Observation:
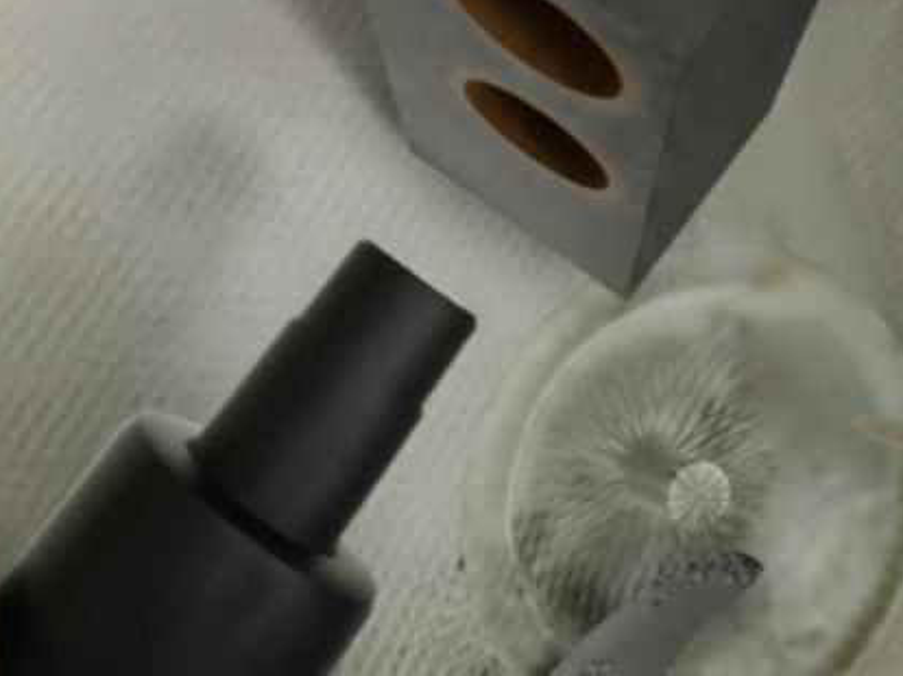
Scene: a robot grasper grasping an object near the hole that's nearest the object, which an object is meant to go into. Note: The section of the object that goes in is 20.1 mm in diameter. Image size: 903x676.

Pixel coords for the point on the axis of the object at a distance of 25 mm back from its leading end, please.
(297, 445)
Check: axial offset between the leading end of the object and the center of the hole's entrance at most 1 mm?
no
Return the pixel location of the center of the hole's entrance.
(534, 135)
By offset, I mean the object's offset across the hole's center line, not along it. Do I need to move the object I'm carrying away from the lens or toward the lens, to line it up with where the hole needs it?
I need to move it away from the lens.
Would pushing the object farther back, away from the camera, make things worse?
No
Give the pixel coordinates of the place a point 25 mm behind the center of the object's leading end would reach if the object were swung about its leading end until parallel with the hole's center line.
(291, 444)
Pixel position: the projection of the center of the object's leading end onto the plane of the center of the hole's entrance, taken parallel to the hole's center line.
(542, 119)
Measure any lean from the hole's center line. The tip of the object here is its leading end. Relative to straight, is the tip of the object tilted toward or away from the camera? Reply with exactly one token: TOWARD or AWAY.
TOWARD
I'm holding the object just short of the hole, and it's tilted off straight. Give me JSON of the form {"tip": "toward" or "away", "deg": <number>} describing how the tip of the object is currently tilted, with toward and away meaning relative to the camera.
{"tip": "toward", "deg": 9}
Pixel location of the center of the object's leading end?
(421, 276)
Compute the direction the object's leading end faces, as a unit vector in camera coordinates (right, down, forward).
[0.58, -0.81, -0.04]
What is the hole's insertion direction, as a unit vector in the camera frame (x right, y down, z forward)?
[0.62, -0.78, 0.11]
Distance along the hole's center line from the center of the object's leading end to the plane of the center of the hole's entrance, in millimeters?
24 mm
